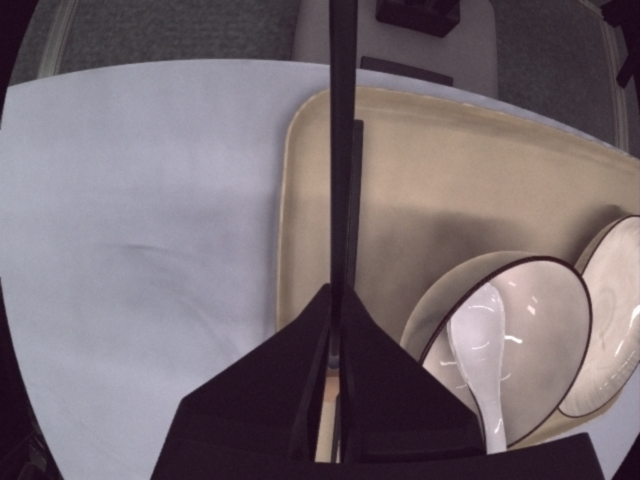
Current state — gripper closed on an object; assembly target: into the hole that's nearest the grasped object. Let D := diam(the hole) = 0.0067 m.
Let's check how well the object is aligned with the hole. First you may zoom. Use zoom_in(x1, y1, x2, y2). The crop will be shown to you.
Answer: zoom_in(290, 300, 390, 400)
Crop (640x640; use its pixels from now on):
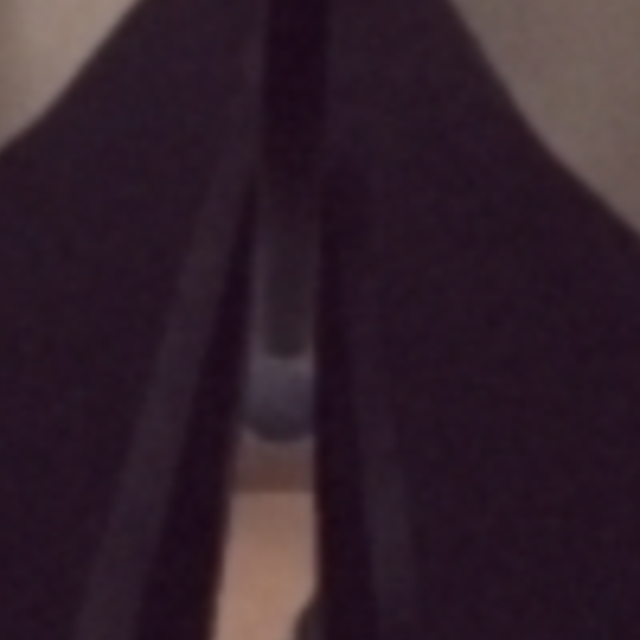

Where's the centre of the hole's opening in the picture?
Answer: (279,403)

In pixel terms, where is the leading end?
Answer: (285,339)

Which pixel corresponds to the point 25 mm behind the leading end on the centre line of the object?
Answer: (295,131)

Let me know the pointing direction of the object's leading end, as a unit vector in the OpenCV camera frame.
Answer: [0.02, 0.75, 0.66]

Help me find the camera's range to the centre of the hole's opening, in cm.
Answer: 15.3 cm

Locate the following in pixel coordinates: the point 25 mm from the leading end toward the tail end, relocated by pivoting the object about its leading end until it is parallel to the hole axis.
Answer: (347,132)

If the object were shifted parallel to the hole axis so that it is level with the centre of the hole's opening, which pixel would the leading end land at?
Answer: (255,436)

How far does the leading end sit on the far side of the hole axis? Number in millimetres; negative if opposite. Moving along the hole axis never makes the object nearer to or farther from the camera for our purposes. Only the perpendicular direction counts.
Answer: -3

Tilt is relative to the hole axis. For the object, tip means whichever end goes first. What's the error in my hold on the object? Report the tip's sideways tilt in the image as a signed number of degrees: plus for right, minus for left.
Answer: 7°

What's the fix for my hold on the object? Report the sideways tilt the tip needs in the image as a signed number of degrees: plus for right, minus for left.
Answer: -7°
